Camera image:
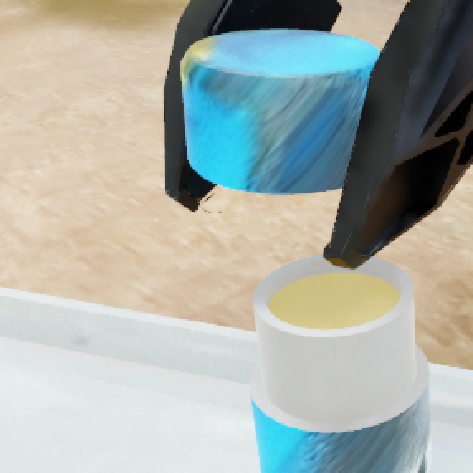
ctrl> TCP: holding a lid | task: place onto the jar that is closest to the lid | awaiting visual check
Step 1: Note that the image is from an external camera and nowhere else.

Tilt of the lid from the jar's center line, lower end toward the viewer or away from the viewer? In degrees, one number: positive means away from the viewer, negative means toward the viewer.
-1

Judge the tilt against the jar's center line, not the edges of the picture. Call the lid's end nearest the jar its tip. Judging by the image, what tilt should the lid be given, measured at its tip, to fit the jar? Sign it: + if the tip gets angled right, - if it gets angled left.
4°

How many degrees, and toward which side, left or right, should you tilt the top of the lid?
4 degrees, left

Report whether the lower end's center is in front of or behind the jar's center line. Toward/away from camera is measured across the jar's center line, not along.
Behind

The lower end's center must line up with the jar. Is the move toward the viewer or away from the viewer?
Toward

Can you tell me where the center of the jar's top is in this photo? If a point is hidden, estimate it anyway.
(334, 292)

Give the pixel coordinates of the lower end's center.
(288, 158)

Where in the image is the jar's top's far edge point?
(329, 253)

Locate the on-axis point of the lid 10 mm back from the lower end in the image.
(286, 102)

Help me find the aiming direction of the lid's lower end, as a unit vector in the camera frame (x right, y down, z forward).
[-0.05, 0.90, 0.44]

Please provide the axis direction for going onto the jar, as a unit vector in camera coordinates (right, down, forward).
[0.01, 0.88, 0.47]

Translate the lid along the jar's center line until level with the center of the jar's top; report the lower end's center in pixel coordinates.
(297, 253)
